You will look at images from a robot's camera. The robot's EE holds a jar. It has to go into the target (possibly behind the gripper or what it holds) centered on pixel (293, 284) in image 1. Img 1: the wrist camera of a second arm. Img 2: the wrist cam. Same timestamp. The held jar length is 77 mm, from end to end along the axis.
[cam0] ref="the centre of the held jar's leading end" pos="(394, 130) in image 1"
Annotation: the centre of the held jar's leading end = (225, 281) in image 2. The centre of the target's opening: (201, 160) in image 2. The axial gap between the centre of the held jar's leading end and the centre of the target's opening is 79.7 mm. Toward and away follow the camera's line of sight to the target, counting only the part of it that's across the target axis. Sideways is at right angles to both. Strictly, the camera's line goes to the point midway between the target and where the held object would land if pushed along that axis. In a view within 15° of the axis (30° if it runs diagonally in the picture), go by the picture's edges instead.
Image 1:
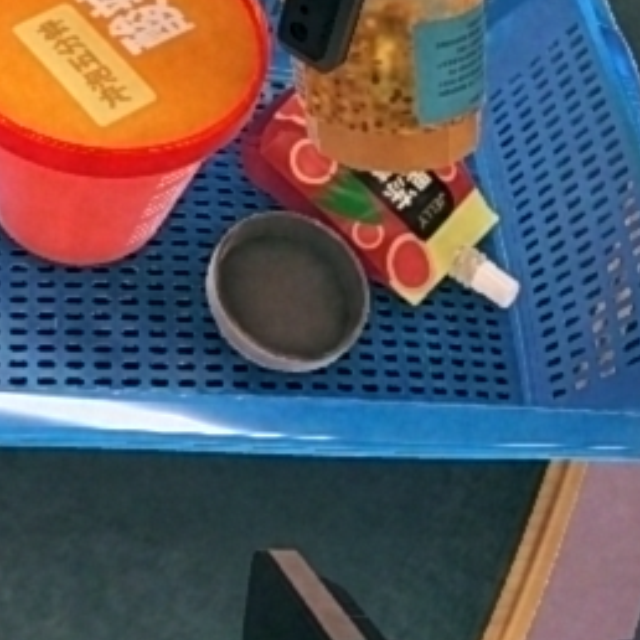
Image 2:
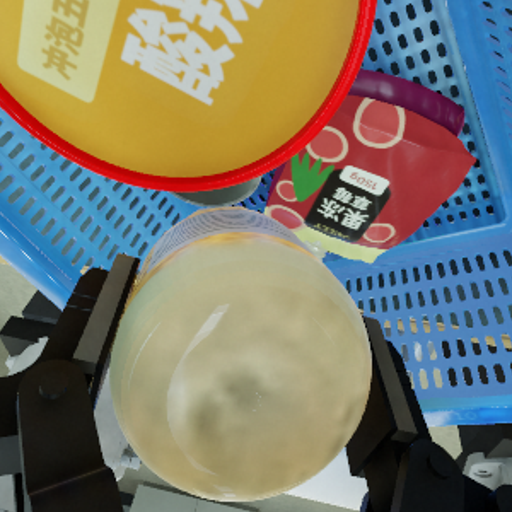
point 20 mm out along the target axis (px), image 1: (308, 263)
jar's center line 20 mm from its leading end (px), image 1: (390, 79)
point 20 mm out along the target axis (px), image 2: (191, 181)
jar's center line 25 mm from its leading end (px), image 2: (230, 307)
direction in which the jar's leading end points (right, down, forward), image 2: [-0.10, -0.13, 0.99]
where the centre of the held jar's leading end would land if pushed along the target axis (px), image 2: (257, 169)
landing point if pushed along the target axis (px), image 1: (323, 230)

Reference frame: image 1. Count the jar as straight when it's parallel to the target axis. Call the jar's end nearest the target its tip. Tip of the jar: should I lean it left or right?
Left.

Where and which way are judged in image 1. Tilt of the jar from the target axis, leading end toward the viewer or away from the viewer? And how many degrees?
14° toward

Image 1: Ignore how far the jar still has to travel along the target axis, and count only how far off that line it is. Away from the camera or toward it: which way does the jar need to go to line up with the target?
toward

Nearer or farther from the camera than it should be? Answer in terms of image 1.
farther
